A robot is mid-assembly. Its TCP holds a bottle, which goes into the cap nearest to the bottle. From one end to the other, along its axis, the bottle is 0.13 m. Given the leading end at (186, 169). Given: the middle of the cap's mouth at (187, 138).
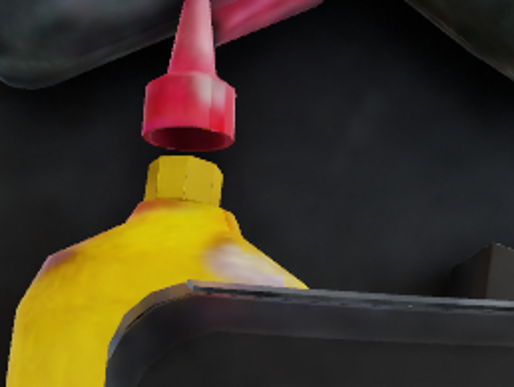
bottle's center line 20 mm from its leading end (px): (174, 262)
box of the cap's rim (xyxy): [149, 126, 226, 149]
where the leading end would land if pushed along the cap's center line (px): (189, 130)
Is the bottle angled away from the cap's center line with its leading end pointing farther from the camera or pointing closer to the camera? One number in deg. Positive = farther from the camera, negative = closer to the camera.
7.3
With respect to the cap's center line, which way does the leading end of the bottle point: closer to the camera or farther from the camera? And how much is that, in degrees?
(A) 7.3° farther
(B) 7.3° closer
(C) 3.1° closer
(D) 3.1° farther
A
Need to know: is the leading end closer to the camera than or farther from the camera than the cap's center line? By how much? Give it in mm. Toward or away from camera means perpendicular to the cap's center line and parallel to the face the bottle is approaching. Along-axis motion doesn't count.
closer, 5.6 mm
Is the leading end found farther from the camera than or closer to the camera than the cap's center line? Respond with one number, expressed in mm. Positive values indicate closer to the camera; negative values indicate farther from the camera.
5.6
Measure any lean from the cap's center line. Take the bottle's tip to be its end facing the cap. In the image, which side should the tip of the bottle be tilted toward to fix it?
Left
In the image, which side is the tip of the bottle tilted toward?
Right
